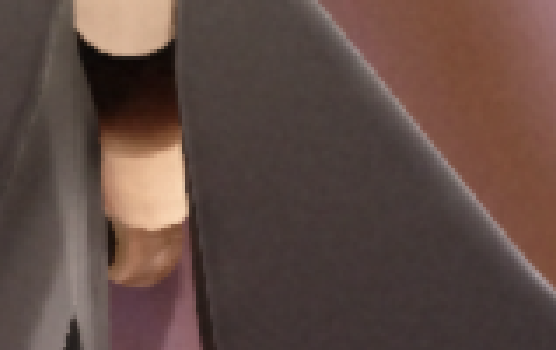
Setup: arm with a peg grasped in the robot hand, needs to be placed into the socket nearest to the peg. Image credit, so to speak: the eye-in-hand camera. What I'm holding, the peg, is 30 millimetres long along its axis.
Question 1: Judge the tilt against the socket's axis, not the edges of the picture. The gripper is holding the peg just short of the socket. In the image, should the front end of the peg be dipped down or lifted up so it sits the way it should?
up

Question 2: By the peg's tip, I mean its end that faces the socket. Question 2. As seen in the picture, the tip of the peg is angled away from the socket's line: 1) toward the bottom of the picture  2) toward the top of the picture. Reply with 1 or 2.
1

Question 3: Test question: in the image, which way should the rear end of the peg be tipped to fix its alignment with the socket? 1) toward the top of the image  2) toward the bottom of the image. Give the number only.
2

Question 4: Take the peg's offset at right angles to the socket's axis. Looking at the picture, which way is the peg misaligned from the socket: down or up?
Up

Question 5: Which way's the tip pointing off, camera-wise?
Away from the camera.

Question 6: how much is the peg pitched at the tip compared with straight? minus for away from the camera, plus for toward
-18°

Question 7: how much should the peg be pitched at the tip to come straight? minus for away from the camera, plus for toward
+18°
